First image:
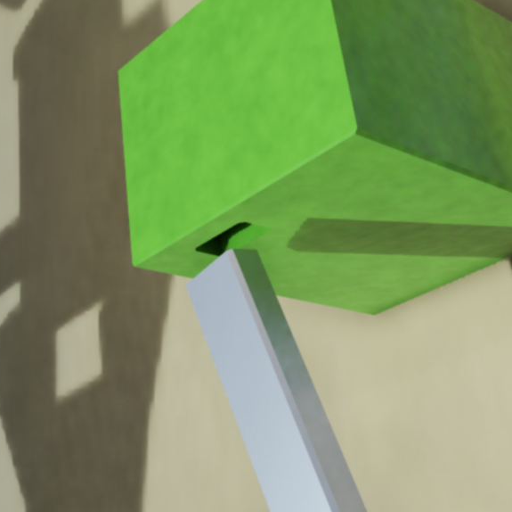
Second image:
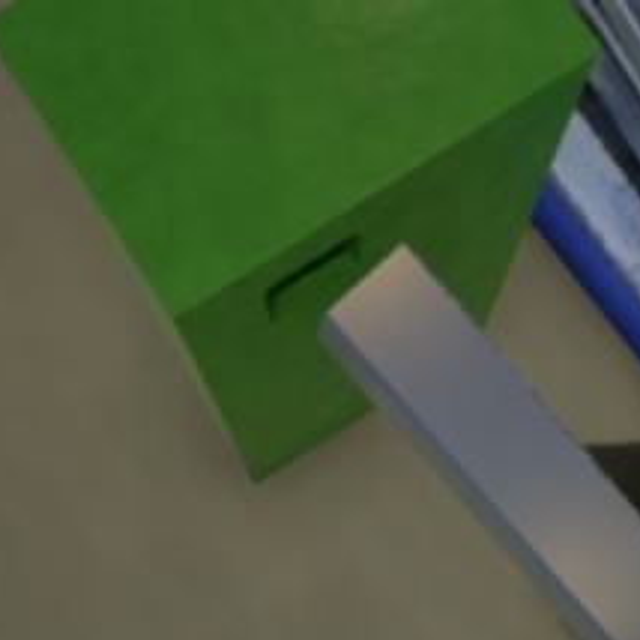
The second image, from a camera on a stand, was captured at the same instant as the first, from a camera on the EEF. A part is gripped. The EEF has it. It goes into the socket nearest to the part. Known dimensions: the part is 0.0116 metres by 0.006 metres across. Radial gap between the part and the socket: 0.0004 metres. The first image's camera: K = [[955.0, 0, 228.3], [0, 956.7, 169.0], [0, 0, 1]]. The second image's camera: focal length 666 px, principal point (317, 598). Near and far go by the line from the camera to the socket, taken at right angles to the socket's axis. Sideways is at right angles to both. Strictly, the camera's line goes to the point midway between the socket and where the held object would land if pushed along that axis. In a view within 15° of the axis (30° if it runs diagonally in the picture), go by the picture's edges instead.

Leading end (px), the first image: (219, 268)
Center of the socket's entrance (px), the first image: (232, 239)
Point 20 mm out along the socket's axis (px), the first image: (247, 360)
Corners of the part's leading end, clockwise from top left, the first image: (182, 287), (229, 248), (256, 249), (210, 287)
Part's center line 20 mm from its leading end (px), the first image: (267, 389)
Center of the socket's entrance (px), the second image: (314, 278)
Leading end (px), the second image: (360, 290)
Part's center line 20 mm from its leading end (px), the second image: (488, 438)
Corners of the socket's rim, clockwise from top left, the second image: (263, 291), (361, 229), (360, 267), (270, 323)
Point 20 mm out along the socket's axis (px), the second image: (413, 424)
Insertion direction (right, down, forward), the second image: [-0.54, -0.84, 0.11]
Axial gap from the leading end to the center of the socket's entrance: 6.6 mm
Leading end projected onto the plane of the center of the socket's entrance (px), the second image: (326, 240)
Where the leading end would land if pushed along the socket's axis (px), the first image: (214, 229)
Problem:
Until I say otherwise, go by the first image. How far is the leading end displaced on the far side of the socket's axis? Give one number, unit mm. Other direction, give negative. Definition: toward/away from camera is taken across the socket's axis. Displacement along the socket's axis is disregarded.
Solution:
-4.9
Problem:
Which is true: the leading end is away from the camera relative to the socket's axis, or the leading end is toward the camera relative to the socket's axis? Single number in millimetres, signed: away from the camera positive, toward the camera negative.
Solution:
-4.9
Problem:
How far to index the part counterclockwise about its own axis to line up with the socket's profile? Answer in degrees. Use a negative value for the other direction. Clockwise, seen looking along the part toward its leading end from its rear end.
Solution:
0.6
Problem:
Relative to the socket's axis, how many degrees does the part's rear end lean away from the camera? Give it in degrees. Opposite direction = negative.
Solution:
-0.5
